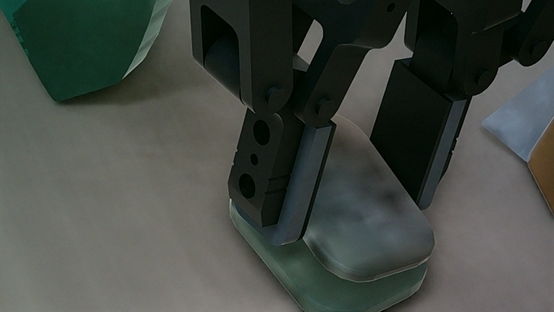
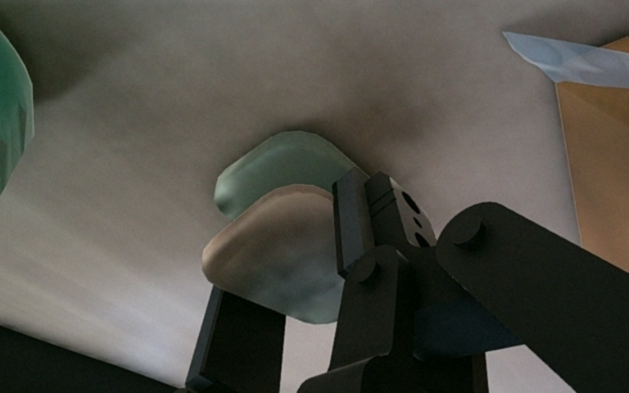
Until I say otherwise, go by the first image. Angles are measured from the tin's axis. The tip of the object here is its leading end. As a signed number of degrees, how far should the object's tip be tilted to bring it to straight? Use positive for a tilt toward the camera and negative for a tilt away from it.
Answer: -6°

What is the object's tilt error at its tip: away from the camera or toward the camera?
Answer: The tip is off by 6° toward the camera.

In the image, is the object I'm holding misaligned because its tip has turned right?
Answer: No

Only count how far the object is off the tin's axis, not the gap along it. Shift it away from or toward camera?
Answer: Away

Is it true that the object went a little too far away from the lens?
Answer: No
